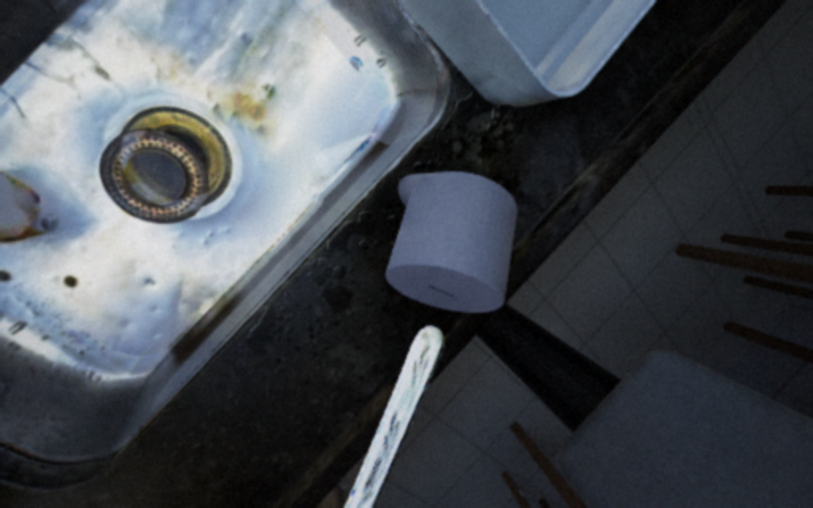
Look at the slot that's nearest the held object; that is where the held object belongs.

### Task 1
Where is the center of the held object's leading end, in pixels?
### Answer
(436, 327)
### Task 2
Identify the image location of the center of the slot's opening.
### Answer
(442, 291)
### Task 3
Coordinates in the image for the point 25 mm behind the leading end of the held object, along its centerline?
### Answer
(417, 370)
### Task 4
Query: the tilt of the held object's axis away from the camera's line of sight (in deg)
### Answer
77
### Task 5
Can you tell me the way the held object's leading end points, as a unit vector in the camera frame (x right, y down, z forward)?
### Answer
[0.43, -0.82, 0.38]
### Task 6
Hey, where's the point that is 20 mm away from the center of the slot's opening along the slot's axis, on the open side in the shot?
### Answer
(434, 324)
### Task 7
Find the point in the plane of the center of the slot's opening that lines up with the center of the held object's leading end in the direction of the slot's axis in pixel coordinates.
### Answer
(444, 292)
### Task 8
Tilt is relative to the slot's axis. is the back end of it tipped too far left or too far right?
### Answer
left
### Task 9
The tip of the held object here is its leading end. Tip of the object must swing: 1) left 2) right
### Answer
1
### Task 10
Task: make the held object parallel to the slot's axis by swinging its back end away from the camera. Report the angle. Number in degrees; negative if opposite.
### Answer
0
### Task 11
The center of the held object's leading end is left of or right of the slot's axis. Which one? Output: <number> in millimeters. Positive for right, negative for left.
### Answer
1
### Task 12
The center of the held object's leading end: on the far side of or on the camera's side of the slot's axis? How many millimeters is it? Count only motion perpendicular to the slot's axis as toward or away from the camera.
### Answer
Unclear from this view: somewhere between 9 mm to the camera's side and 3 mm to the far side. A closer look or another angle would help.
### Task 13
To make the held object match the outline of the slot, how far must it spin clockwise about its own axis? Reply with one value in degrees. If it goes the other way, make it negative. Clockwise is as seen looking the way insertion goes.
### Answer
-5
